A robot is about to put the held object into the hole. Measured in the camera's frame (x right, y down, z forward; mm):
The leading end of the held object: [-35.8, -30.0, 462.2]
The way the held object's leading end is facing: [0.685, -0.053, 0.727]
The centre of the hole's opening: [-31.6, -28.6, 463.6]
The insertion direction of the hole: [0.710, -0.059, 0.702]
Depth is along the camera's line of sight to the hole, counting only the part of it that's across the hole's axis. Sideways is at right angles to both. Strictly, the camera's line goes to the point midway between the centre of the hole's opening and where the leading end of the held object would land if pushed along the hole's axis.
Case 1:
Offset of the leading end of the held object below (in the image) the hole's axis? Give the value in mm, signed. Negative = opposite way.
-1.6
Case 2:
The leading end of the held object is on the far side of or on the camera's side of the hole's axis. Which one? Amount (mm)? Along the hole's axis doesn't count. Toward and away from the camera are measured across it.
2.0 mm to the far side
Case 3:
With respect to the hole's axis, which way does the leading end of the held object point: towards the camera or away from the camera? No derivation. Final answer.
away
